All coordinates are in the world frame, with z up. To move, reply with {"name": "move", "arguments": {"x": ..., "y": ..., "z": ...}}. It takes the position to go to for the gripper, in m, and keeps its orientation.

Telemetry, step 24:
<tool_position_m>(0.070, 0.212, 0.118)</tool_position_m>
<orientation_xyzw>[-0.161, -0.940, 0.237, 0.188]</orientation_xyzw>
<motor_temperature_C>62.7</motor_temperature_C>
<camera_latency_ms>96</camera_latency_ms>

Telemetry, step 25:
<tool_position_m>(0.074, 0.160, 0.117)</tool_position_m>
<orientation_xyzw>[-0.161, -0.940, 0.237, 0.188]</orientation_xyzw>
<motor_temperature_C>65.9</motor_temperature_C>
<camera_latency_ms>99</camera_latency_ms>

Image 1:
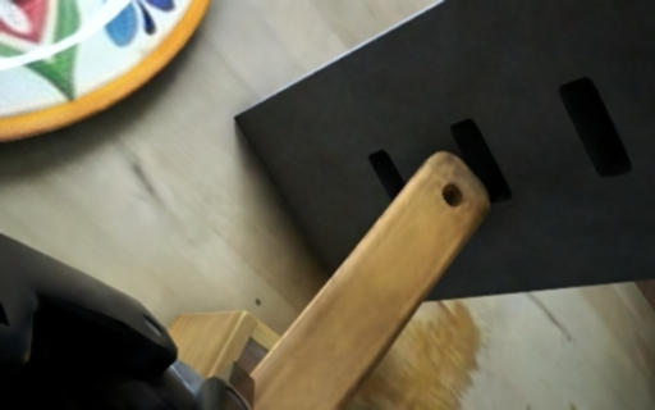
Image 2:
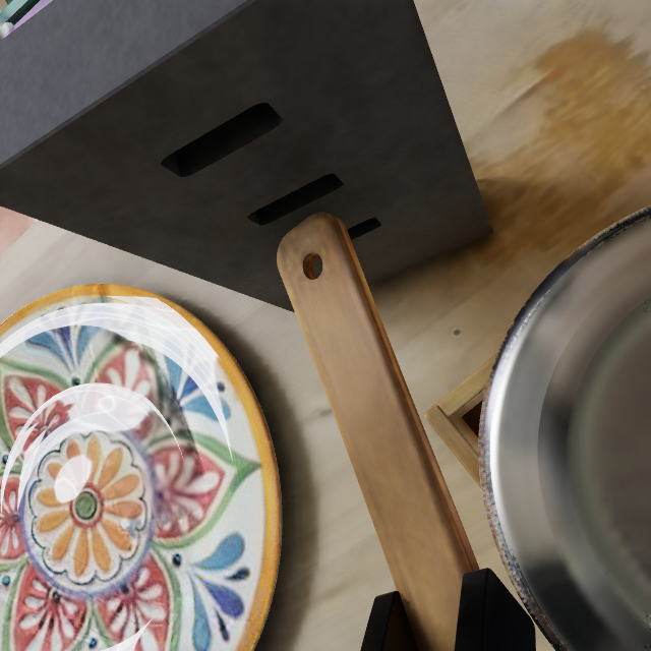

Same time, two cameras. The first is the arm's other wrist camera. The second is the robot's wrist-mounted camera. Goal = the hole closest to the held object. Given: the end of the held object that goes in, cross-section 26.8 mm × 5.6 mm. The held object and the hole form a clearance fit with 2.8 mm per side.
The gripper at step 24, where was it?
(0.070, 0.212, 0.118)
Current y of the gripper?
0.160
